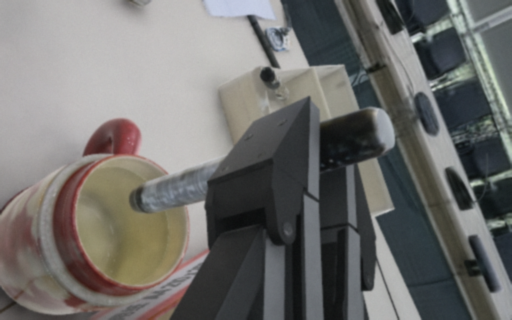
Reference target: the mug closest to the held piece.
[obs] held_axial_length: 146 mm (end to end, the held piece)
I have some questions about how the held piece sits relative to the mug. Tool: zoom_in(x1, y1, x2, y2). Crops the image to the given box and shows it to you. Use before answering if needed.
zoom_in(0, 30, 270, 300)
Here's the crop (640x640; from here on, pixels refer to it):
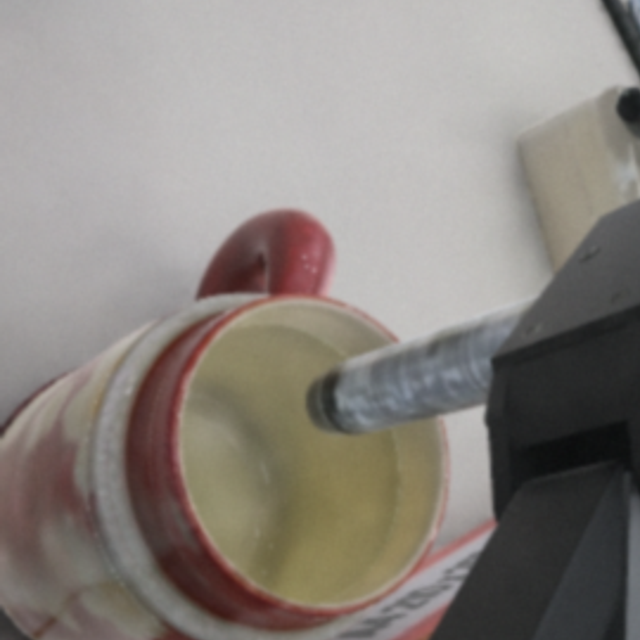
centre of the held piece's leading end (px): [331, 404]
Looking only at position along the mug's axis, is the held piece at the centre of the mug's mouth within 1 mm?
no
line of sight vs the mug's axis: 37°
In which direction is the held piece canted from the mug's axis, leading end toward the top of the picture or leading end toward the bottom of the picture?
up
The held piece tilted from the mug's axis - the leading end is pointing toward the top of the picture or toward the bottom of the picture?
up
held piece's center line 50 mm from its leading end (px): [464, 365]
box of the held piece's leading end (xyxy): [302, 373, 359, 435]
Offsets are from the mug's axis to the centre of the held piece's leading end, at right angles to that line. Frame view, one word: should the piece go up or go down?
down
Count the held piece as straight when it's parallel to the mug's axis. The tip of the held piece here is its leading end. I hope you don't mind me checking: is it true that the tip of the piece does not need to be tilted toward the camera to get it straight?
No
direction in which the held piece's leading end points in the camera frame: [-0.74, 0.23, 0.63]
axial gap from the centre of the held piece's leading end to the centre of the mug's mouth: 4 mm
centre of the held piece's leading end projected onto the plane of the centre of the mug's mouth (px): [321, 408]
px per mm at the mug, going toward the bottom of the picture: 4.1
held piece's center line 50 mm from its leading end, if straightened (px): [475, 345]
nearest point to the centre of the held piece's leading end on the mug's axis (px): [341, 442]
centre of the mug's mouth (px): [330, 446]
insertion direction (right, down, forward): [-0.78, 0.31, 0.55]
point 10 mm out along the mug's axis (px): [355, 436]
